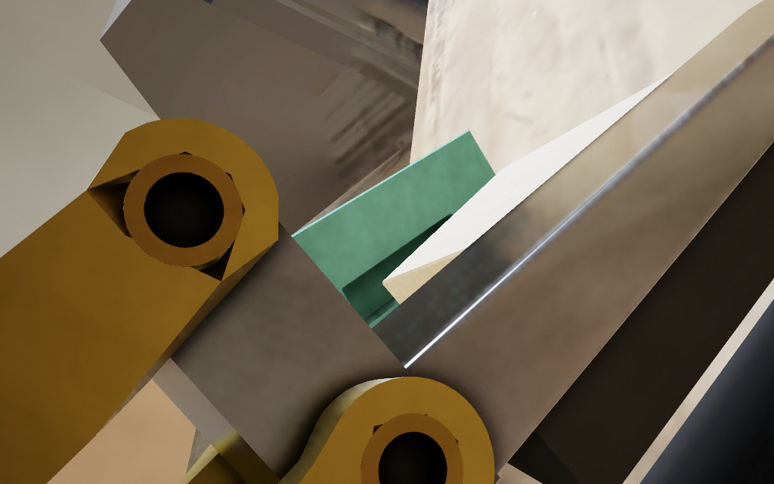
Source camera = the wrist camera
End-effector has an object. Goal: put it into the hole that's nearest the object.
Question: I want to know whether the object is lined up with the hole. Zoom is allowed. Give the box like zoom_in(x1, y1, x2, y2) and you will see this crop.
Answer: zoom_in(310, 50, 630, 370)
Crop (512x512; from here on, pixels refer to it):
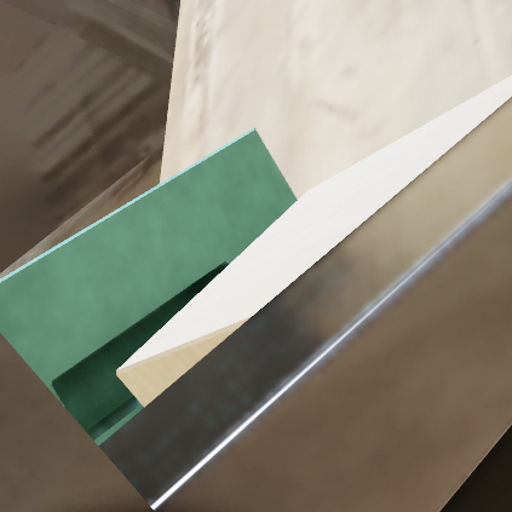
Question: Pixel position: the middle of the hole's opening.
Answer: x=161, y=346
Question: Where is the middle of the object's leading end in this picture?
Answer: x=238, y=304
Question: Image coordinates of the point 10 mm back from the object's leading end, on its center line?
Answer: x=261, y=294
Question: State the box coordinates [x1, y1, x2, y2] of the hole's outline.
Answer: [49, 260, 259, 444]
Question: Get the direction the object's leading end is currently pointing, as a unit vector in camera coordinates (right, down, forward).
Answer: [-0.34, 0.18, 0.92]
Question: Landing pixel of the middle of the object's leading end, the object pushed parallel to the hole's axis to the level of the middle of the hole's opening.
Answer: x=144, y=345
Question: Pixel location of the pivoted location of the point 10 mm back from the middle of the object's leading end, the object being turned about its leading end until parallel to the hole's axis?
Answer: x=271, y=290
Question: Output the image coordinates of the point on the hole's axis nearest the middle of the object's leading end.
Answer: x=256, y=305
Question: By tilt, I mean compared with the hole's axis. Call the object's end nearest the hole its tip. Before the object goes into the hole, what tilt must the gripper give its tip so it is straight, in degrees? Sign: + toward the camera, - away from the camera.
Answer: +14°
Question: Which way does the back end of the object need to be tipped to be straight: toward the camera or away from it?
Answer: The back end needs to be tipped away from the camera.
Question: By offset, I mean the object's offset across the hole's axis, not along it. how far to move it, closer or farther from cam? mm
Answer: farther, 4.2 mm
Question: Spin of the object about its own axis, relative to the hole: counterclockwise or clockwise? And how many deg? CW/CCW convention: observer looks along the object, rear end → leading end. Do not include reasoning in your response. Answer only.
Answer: Counterclockwise, 9°
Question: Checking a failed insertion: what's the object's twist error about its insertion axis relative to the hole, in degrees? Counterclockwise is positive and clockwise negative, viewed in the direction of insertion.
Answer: 9°
